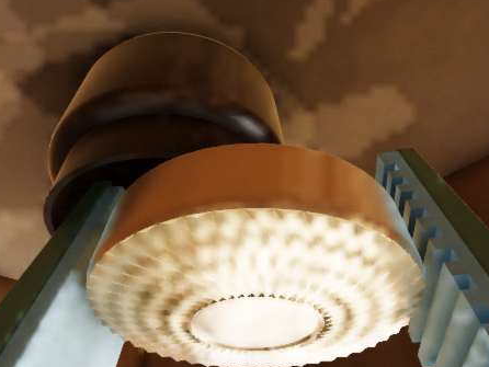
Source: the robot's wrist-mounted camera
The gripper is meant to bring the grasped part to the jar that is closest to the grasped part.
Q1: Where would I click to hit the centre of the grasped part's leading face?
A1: [254, 252]
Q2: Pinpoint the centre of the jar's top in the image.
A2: [169, 232]
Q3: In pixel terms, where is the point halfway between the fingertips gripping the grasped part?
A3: [255, 211]
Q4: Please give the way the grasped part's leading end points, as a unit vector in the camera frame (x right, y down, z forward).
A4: [0.00, -0.63, 0.77]
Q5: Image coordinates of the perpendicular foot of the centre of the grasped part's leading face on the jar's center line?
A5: [166, 259]
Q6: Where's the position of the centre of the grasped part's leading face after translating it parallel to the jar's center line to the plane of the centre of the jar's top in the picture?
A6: [252, 225]
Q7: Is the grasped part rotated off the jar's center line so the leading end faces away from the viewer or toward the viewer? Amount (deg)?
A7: 4 degrees away
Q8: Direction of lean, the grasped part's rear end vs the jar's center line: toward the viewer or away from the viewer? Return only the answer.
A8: Toward
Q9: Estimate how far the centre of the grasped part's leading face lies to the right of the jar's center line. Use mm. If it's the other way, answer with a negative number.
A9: 17.2
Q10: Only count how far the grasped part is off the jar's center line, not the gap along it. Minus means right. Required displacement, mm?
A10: 17.2 mm
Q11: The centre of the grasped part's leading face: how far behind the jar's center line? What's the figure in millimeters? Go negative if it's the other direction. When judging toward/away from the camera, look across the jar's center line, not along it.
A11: -2.2
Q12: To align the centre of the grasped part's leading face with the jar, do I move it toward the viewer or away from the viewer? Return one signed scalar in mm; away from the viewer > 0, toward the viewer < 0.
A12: 2.2
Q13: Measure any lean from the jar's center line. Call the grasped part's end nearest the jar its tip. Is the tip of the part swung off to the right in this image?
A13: Yes.
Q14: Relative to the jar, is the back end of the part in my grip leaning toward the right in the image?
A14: No
